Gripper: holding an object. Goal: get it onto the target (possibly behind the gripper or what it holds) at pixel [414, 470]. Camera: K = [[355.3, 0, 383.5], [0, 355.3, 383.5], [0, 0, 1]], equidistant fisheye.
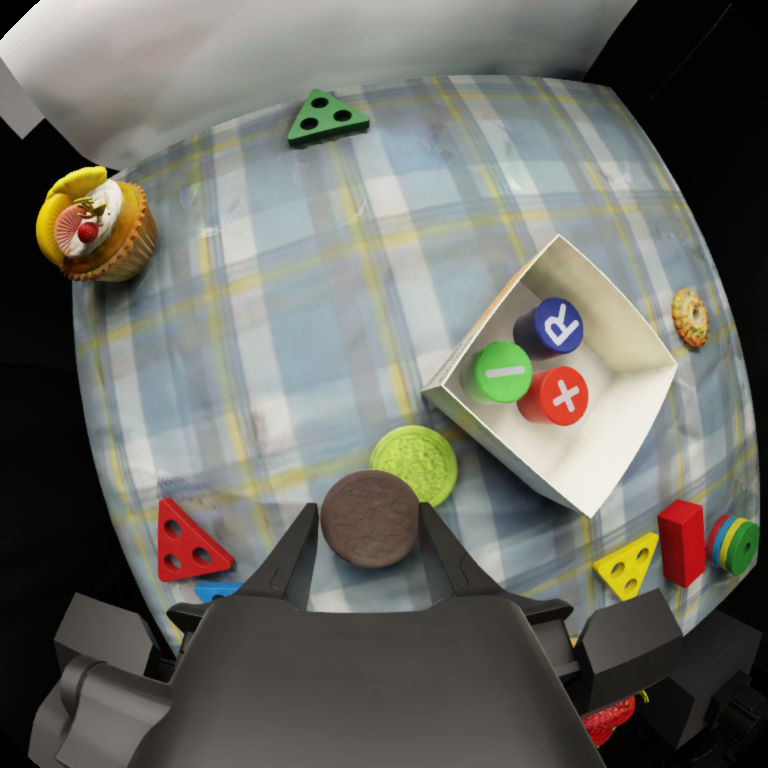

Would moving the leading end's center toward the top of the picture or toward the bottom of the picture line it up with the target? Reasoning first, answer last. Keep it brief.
Leading end at (371, 517), target at (414, 470)
Gap along the axis ≈ 17.4 mm
Pushed straight on, it lands at (371, 507)
Its miss has a component of 36.1 px toward the bottom of the picture
Scale that way ≈ 1.94 px/mm
Offset = 36.1 / 1.94 = 18.6 mm
Answer: Up

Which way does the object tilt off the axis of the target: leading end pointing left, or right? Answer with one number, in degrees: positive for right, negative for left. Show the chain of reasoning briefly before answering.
Leading end at (371, 517)
10 mm back along its center line: (371, 521)
If it were straight, that would be at (371, 524)
The difference has a component of 0.0 px right
At about 2.37 px/mm, that's 0.0 / 2.37 = 0.0 mm
Its back end leans asin(0.0 / 10) = 0° that way
Answer: 0
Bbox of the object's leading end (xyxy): [321, 469, 420, 564]
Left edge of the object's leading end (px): (321, 517)
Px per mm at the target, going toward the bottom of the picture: 2.0
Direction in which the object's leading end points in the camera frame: [-0.04, 0.20, 0.98]
